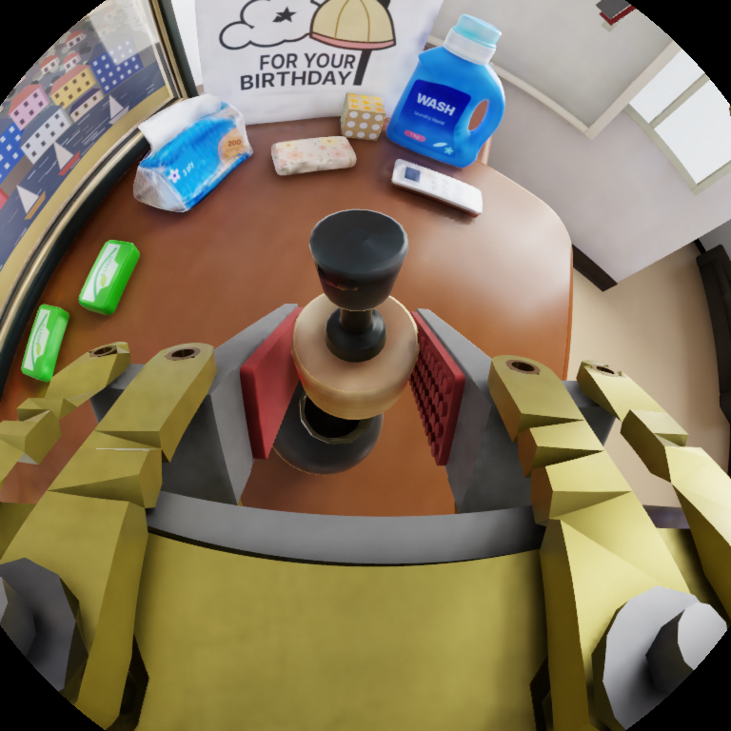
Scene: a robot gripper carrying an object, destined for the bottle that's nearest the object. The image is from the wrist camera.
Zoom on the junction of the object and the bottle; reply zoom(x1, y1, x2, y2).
zoom(250, 150, 600, 500)
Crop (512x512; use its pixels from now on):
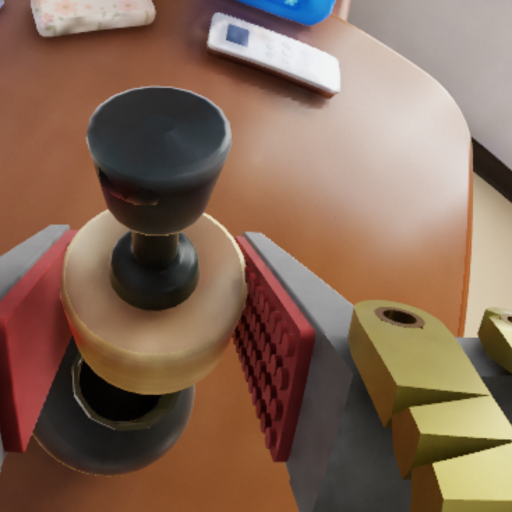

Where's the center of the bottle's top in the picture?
(128, 374)

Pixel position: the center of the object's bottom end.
(152, 319)

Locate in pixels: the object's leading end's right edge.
(230, 317)

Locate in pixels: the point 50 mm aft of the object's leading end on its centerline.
(157, 166)

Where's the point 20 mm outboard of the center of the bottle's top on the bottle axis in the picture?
(139, 367)

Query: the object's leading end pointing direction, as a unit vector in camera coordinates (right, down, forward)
[-0.05, 0.44, 0.90]

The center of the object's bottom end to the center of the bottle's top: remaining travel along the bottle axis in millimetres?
Can't tell exactly when looking along the axis: about 20 to 33 mm. A side view would help.

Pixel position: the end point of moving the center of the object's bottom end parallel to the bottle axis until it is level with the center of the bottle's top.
(137, 336)

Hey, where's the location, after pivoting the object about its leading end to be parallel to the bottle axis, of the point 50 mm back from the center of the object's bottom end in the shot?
(222, 243)

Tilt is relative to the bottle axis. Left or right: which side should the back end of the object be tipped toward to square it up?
Right

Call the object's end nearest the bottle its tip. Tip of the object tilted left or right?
Right

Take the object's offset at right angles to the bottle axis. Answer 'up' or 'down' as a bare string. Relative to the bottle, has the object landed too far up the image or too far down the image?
up

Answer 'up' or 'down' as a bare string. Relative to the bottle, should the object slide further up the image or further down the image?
down

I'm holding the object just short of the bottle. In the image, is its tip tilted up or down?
Down

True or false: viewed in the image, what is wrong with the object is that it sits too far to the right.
True

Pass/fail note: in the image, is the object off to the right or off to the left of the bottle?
Off to the right
